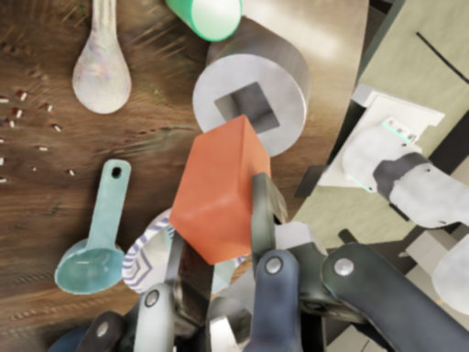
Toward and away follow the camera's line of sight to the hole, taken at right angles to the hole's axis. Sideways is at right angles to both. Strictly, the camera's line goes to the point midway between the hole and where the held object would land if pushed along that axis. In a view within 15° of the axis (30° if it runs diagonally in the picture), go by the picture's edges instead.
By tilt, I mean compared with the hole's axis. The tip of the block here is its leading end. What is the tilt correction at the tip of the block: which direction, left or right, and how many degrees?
Right, 9°
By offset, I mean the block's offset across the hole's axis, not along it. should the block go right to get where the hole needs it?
no
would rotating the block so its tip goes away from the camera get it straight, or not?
no
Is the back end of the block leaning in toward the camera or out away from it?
toward
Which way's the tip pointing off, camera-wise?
Away from the camera.
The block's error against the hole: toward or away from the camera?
Toward
